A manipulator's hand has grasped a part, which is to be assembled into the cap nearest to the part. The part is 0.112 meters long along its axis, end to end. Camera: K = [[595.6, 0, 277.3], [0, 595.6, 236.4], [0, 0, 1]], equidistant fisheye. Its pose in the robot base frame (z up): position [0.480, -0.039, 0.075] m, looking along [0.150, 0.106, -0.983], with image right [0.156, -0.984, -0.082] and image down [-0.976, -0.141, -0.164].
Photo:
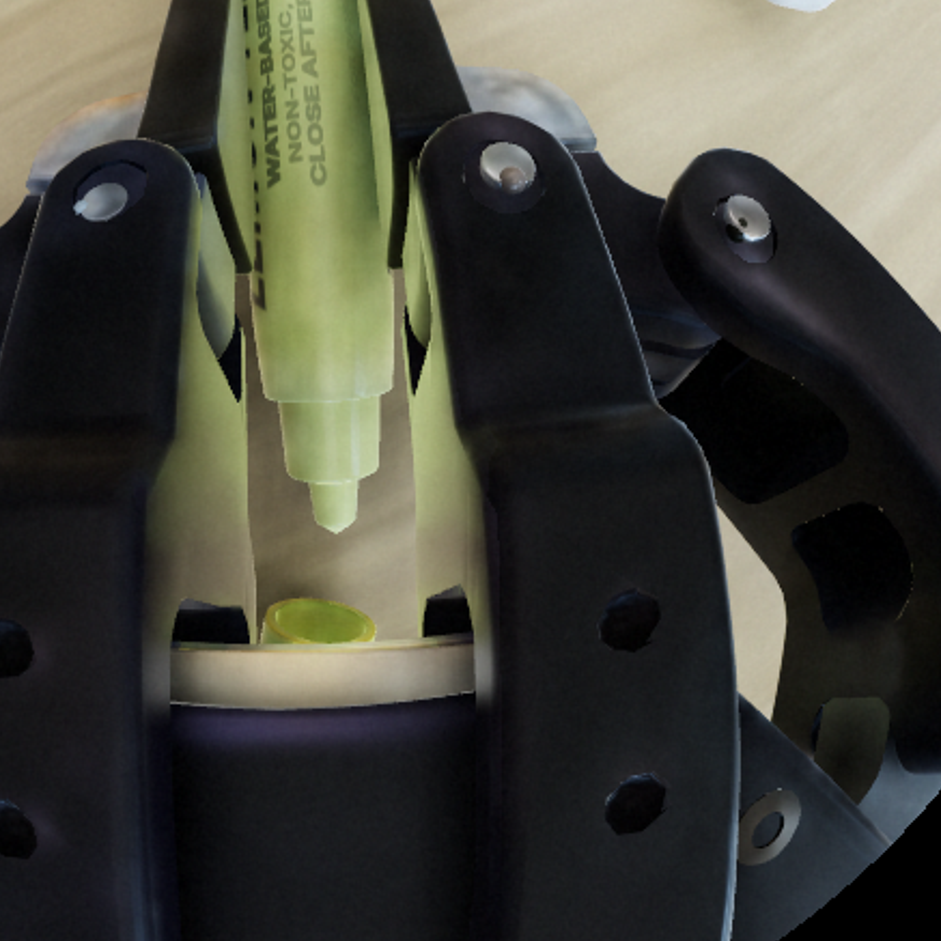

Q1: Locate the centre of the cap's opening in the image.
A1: [321, 621]
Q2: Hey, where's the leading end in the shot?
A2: [336, 533]
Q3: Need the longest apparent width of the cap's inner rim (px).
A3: 91 px
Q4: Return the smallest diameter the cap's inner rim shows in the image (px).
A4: 39 px
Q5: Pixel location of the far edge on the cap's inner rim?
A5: [324, 602]
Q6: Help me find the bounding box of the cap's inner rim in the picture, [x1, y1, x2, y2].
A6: [275, 601, 366, 643]
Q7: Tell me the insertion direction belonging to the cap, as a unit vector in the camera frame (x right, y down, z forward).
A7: [-0.14, 0.98, -0.15]
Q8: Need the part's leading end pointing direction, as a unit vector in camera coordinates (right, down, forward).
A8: [0.07, 0.99, -0.11]
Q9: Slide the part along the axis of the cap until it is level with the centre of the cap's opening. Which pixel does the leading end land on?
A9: [317, 631]
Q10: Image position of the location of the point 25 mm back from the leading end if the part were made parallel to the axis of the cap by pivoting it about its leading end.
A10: [366, 346]
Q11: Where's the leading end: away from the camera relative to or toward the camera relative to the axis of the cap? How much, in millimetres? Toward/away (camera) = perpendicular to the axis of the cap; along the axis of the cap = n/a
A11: toward, 3 mm
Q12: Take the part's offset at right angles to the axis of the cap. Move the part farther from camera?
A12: Yes
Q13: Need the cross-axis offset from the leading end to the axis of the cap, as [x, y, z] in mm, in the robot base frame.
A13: [0.0, -0.4, -3.2]
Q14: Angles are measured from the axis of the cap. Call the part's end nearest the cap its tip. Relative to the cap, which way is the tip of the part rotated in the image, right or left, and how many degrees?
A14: Right, 11.5 degrees
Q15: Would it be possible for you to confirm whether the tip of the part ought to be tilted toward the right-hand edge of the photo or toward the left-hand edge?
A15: It ought to be tilted toward the left-hand edge.
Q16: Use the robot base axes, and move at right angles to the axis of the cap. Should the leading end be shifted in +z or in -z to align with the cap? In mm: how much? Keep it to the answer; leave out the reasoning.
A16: -z, 3 mm
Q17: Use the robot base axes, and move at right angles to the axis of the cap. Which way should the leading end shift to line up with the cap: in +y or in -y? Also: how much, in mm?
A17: 0 mm
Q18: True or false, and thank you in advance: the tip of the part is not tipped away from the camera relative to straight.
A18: False
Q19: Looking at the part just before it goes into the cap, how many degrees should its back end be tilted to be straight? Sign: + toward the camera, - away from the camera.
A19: -4.4°
